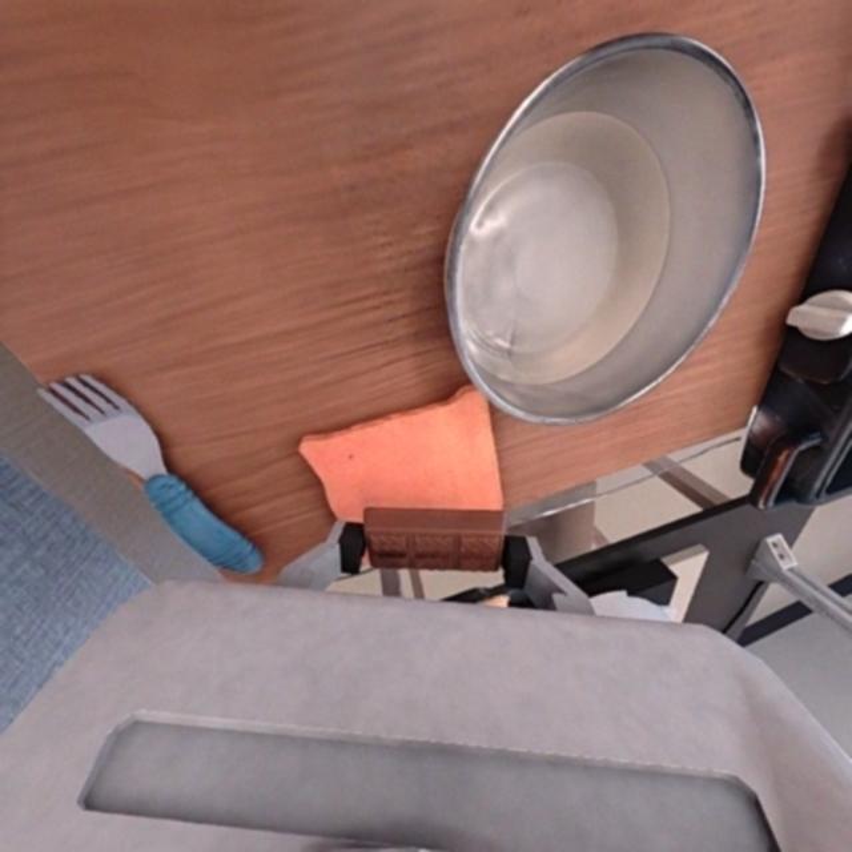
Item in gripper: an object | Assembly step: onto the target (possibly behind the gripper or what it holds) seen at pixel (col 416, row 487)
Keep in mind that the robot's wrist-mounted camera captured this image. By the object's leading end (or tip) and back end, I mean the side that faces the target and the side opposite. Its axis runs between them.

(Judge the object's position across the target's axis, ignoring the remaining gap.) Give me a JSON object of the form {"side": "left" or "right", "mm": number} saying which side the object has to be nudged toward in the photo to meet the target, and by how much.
{"side": "left", "mm": 1}
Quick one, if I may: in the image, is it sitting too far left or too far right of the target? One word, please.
right
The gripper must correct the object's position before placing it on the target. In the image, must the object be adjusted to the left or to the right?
To the left
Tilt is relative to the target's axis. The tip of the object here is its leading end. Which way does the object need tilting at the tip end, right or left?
Left
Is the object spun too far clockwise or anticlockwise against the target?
clockwise
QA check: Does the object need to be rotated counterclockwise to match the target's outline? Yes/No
Yes
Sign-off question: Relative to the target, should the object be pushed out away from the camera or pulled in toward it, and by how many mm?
Out away from the camera, 2 mm
